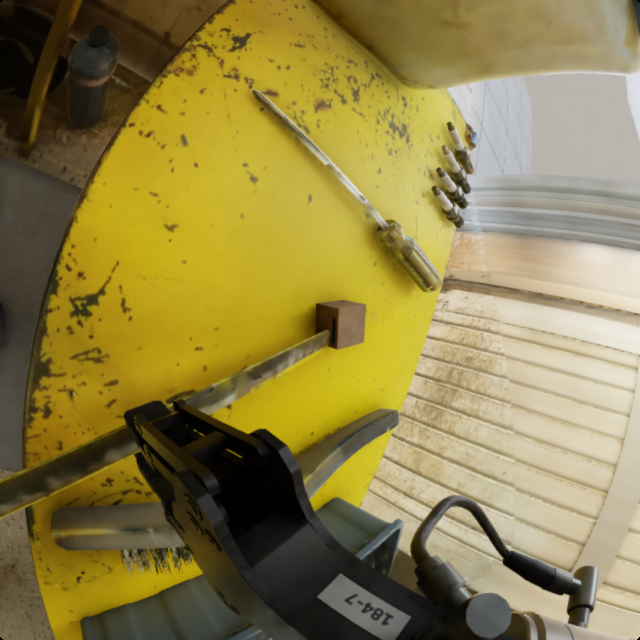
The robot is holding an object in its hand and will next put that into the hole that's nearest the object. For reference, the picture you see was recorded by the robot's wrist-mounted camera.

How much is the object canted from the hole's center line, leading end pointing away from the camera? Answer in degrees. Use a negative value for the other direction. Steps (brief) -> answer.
If it were straight, the object would be seen about 48° from end-on
It's seen about 36° from end-on
Its rear end leans 48 - 36 = 12° nearer to the camera, so its leading end points further from the camera
Answer: 12
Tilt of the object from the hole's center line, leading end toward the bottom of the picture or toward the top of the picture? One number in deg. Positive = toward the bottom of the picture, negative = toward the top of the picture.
-8
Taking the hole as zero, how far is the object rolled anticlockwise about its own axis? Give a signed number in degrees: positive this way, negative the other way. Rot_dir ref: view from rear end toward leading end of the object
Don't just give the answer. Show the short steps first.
Across its leading end, its midline runs from (327, 345) to (330, 331)
Matched to the hole, that would run from (328, 345) to (328, 330)
So it's rolled about 11° clockwise
Answer: -11
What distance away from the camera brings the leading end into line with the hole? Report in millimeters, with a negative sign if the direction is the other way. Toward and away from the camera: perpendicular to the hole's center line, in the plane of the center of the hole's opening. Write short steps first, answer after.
Leading end at (328, 338), hole at (333, 330)
Gap along the axis ≈ 2.2 mm
Pushed straight in, it lands at (330, 337)
Its miss has a component of 4.5 px further from the camera
Scale that way ≈ 0.89 px/mm
Offset = 4.5 / 0.89 = 5.1 mm
Answer: -5.1
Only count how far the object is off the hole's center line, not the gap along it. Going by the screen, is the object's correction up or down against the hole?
The correction is up on the screen.
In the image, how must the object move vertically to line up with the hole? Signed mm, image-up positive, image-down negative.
+5.0 mm
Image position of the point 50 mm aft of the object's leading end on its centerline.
(287, 359)
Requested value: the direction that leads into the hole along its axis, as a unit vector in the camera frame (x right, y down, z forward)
[0.75, -0.14, 0.65]
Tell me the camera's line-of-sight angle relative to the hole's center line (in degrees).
47 deg
